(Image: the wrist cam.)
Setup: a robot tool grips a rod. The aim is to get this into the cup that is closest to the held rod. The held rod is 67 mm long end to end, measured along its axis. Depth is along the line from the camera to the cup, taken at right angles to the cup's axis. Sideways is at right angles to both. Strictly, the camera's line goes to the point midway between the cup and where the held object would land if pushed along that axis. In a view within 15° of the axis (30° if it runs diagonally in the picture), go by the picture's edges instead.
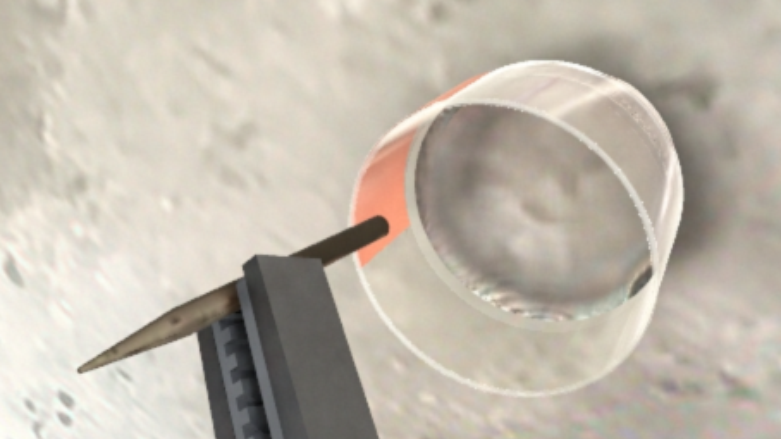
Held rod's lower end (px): [380, 225]
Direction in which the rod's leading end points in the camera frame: [0.53, -0.22, 0.82]
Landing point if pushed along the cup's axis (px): [384, 222]
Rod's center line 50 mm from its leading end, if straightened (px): [212, 364]

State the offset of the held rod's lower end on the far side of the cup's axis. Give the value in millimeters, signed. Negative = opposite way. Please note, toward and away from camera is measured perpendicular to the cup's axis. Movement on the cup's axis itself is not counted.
11.6

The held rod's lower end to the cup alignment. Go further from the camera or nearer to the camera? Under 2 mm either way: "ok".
Nearer

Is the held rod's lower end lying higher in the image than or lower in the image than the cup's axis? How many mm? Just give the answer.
Higher, 18.2 mm

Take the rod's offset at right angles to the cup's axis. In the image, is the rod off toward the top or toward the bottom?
Top

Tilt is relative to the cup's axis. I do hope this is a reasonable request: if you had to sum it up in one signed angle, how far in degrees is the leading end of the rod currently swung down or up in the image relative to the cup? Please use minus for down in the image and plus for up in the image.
-8°

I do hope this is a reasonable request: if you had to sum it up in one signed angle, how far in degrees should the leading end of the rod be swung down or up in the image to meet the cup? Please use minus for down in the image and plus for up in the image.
+8°
